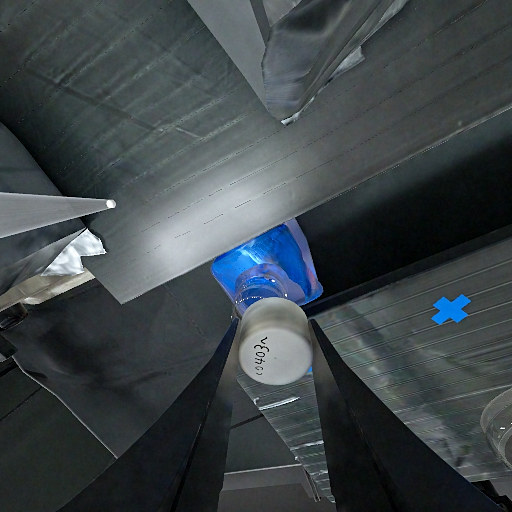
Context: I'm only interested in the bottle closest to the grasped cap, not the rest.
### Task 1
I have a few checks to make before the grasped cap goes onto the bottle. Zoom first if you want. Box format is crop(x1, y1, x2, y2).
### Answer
crop(200, 260, 350, 410)
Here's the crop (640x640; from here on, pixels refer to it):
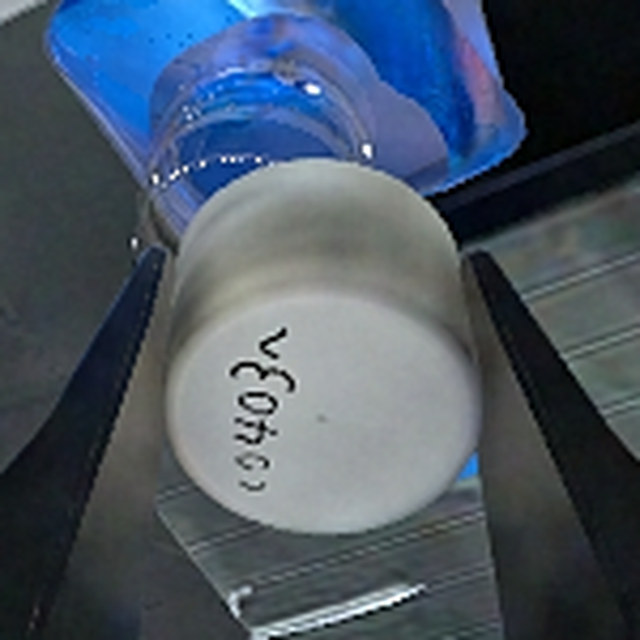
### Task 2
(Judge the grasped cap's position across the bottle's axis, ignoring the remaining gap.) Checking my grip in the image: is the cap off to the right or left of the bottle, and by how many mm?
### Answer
Right, 11.7 mm
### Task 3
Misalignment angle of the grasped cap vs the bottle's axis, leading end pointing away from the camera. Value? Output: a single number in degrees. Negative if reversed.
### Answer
2
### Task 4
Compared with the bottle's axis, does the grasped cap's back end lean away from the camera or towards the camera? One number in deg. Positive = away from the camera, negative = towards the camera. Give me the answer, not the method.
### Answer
-2
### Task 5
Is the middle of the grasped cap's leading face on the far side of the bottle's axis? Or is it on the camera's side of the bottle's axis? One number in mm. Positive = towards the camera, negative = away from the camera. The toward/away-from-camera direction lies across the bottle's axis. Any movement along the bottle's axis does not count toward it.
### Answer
1.5
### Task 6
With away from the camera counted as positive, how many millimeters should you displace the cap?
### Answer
1.5 mm
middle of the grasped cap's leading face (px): (316, 282)
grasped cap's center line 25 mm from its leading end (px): (321, 415)
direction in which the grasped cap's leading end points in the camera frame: [0.05, -0.35, 0.94]
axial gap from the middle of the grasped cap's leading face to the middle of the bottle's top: 6.9 mm
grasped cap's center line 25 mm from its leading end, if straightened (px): (309, 419)
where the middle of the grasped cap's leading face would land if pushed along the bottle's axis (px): (318, 252)
